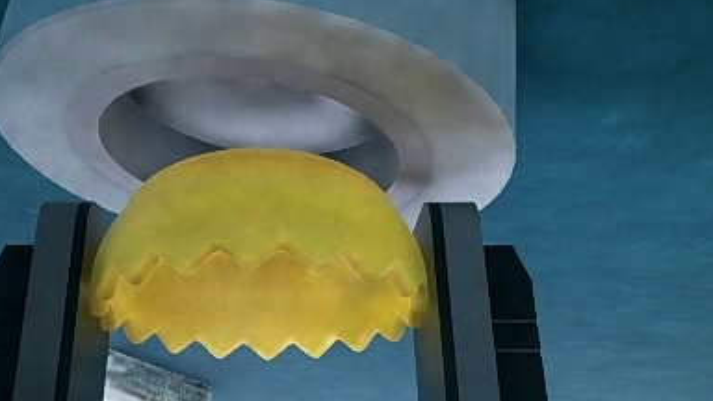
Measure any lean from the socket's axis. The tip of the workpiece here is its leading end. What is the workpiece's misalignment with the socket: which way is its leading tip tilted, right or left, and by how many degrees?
Left, 7 degrees
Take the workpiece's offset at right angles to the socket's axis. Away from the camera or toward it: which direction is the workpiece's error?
Toward the camera.
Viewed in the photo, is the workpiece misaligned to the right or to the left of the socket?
Right
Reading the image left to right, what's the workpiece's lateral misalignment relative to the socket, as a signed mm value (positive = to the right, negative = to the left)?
+2.5 mm
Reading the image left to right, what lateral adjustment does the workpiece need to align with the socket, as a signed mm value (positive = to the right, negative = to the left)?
-2.5 mm
